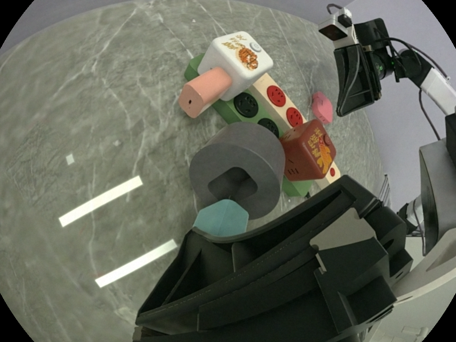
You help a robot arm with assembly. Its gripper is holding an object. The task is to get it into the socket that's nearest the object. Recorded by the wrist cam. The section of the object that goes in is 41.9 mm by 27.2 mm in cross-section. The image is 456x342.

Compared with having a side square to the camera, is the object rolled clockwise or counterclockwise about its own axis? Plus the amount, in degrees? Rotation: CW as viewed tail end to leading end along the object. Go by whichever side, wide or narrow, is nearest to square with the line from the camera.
clockwise, 33°

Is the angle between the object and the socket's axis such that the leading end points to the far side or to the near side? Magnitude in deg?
near side, 4°

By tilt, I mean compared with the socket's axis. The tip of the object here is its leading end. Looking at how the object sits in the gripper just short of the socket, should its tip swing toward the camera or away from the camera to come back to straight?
Its tip should swing 4° away from the camera.

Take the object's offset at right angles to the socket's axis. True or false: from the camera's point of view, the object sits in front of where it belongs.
False

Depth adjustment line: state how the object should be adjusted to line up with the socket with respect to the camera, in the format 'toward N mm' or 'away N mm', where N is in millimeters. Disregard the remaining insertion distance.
toward 11.0 mm

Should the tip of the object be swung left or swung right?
It should be swung right.

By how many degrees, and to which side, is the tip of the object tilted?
7° to the left
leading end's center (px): (227, 199)
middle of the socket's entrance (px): (231, 187)
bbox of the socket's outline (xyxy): [207, 167, 257, 204]
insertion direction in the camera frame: [0.34, -0.54, 0.77]
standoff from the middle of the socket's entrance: 3.3 mm
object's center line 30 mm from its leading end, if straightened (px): (214, 225)
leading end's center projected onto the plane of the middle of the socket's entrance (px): (229, 196)
